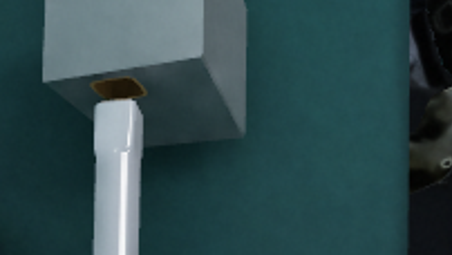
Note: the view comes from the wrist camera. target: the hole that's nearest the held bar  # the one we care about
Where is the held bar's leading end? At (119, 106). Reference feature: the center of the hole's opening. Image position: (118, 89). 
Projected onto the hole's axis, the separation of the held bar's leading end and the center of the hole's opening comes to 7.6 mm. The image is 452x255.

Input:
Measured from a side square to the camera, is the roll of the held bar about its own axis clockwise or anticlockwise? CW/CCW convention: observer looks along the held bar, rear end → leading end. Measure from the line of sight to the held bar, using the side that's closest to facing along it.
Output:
anticlockwise

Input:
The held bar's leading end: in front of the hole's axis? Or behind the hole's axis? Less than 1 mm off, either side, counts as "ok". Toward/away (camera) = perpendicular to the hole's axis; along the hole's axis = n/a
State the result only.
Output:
in front

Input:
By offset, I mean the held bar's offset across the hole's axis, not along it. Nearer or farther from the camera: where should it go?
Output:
farther

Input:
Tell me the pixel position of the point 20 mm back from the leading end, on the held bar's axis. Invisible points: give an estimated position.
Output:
(117, 191)

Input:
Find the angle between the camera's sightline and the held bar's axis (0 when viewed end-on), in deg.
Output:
64°

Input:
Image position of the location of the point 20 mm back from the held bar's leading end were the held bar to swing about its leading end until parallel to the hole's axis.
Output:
(116, 192)

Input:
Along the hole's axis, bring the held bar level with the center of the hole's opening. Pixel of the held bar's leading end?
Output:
(120, 74)
